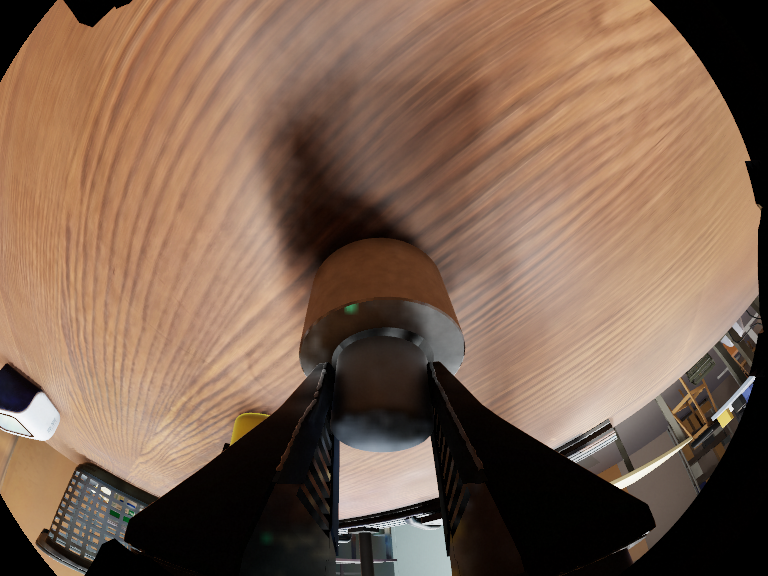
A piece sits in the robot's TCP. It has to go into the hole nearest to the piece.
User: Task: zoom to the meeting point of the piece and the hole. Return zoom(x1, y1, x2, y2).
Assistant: zoom(260, 290, 430, 460)
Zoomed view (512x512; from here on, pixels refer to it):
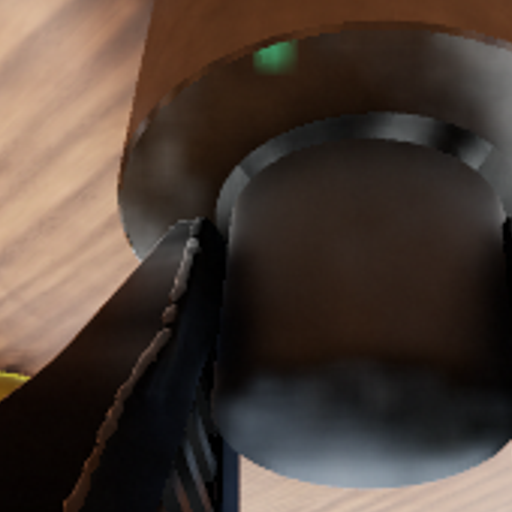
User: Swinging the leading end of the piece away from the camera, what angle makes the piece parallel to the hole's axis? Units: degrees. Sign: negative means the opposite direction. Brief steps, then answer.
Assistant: If it were straight, the piece would be seen about 51° from end-on
It's seen about 51° from end-on
Its tail end leans 51 - 51 = 0°
Answer: 0
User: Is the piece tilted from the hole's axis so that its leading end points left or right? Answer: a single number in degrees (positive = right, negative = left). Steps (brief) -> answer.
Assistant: Leading end at [368, 234]
20 mm back along its center line: [368, 381]
If it were straight, that would be at [379, 382]
The difference has a component of 10.8 px left
At about 9.73 px/mm, that's 10.8 / 9.73 = 1.1 mm
Its tail end leans asin(1.1 / 20) = 3° that way, so its leading end points right
Answer: 3
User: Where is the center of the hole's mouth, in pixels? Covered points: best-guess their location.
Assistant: [370, 223]
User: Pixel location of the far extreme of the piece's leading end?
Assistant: [374, 311]
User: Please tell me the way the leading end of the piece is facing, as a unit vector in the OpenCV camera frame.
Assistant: [0.00, -0.58, 0.81]
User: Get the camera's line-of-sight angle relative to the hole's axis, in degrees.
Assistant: 51°
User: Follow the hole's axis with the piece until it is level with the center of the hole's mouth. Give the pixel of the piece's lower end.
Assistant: [367, 222]
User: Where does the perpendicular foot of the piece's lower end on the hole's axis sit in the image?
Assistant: [371, 235]
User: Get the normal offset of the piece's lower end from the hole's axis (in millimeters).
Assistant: 0.5 mm
